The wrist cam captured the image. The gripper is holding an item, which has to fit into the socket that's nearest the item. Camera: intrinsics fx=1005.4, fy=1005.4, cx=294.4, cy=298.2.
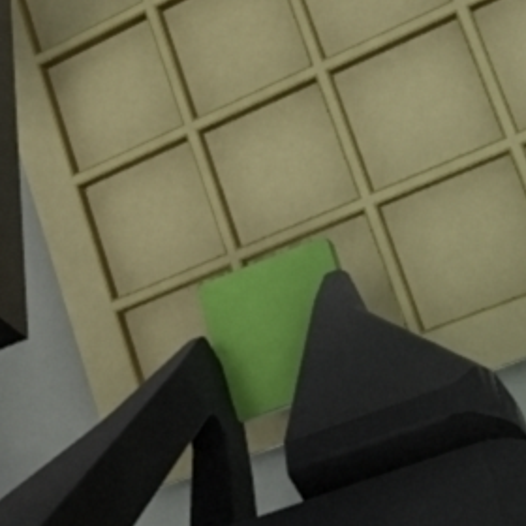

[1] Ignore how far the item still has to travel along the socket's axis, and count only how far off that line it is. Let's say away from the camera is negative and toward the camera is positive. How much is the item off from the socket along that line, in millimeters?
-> +2 mm
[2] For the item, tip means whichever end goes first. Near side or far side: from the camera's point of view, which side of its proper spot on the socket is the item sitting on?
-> Near side
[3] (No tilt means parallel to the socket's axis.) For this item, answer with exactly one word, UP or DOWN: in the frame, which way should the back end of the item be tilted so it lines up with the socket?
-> DOWN
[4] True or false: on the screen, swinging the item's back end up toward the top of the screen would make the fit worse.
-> True
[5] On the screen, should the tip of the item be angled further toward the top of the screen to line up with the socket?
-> Yes
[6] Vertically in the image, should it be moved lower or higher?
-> Higher
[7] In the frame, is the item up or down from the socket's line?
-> It's down from the line in the frame.
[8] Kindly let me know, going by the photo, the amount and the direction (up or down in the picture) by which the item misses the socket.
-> Down, 7 mm
